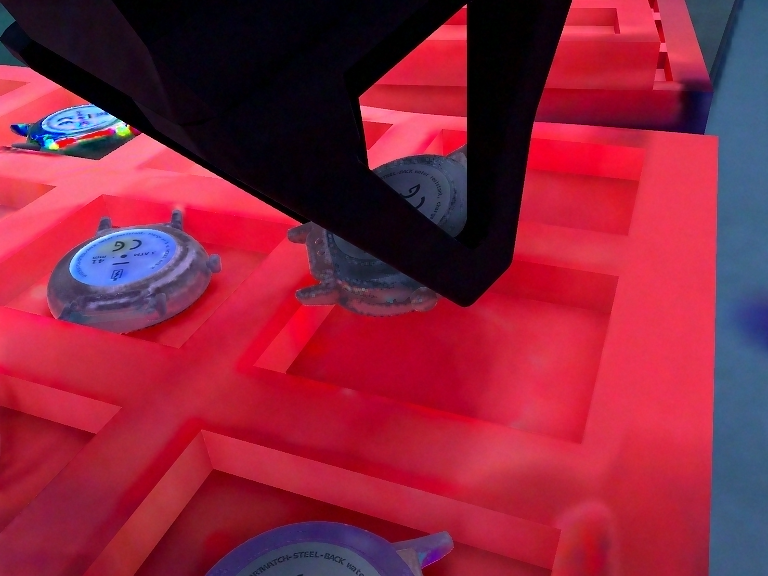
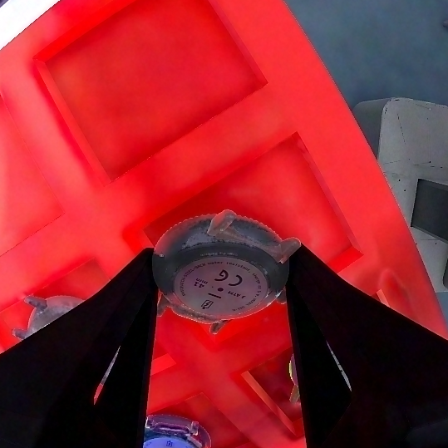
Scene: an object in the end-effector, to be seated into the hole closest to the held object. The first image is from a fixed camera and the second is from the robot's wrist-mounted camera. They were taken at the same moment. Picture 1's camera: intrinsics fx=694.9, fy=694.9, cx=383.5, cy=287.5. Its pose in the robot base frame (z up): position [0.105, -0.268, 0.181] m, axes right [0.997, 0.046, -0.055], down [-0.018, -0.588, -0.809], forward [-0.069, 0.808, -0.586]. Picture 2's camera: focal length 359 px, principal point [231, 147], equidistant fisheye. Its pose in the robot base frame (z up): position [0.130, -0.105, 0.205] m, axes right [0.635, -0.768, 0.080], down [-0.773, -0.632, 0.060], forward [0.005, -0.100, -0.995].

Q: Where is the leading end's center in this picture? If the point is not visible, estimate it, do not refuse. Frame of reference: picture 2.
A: [220, 262]
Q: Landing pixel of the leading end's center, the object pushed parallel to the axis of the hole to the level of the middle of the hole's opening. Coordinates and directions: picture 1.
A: [411, 293]
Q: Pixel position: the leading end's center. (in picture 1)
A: [409, 243]
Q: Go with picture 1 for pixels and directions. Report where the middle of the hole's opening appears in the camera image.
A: [447, 319]
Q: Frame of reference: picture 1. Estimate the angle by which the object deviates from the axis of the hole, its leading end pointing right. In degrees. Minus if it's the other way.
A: 20.6
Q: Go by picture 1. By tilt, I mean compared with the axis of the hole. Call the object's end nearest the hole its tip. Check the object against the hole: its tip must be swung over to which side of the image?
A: Left
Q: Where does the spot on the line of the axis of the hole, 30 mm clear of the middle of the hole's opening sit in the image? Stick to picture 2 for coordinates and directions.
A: [269, 282]
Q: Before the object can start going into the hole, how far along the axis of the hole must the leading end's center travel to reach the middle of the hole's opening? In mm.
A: 14.0 mm
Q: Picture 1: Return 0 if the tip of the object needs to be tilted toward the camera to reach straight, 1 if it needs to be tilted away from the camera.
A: 0
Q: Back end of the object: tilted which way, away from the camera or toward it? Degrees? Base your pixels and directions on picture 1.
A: Toward the camera, 13.2°
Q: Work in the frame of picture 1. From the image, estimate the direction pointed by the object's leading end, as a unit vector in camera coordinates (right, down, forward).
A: [0.41, 0.60, 0.68]
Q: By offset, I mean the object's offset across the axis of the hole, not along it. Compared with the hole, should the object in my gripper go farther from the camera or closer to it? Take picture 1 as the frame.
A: It should go closer to the camera.
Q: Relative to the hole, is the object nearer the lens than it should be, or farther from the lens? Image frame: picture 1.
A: Farther
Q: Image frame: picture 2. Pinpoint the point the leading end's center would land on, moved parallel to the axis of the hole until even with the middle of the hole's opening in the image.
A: [218, 248]
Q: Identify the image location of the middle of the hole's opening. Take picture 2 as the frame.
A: [254, 247]
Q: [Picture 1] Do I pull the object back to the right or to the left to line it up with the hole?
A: right
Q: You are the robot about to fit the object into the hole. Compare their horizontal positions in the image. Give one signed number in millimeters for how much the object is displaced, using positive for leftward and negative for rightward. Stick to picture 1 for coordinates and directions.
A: +8.0 mm
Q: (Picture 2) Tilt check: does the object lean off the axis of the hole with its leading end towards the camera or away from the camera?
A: towards
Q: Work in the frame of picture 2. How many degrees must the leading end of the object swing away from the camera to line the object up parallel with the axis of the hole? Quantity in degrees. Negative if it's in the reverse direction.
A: 22.6
